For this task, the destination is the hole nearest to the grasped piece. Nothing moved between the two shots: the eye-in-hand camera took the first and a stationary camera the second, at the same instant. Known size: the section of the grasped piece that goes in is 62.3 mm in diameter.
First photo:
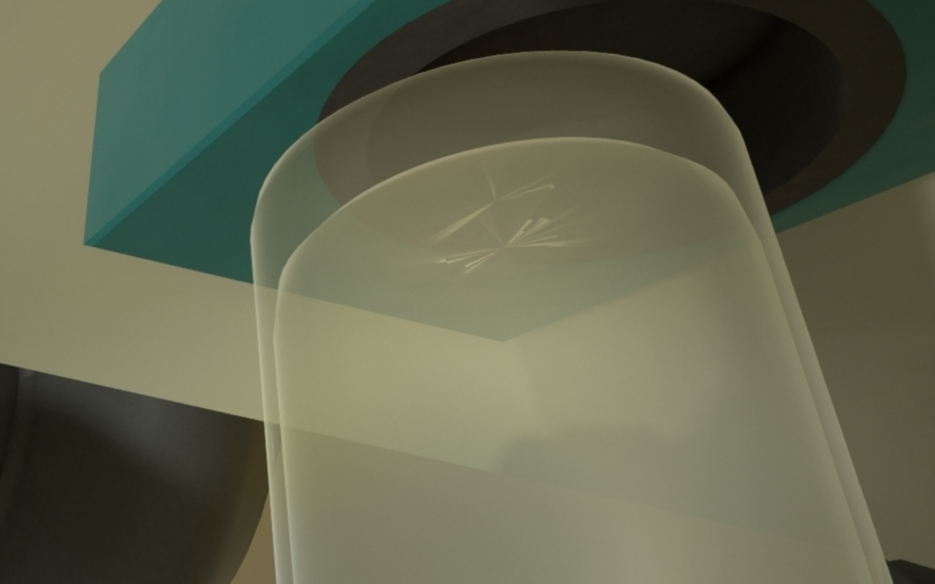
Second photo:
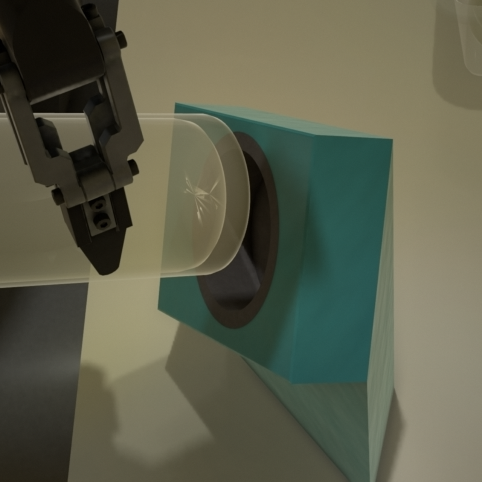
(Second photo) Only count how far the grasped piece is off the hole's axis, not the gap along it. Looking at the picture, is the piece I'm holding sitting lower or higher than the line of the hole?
higher

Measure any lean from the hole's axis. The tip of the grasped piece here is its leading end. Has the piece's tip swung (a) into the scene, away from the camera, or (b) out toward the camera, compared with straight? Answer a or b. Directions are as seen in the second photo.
a

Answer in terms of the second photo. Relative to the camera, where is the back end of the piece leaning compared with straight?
Toward the camera

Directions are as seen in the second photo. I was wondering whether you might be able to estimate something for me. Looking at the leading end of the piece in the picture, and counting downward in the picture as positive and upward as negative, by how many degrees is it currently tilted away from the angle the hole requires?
-3°

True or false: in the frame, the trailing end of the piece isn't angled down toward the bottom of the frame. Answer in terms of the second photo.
False

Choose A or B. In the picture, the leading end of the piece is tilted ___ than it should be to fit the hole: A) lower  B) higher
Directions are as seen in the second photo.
B

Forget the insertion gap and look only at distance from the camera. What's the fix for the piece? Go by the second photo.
Move it toward the camera.

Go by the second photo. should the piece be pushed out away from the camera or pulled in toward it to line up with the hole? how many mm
pulled in toward the camera, 6.3 mm

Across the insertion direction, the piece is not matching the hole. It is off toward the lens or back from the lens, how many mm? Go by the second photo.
Back from the lens, 6.3 mm.
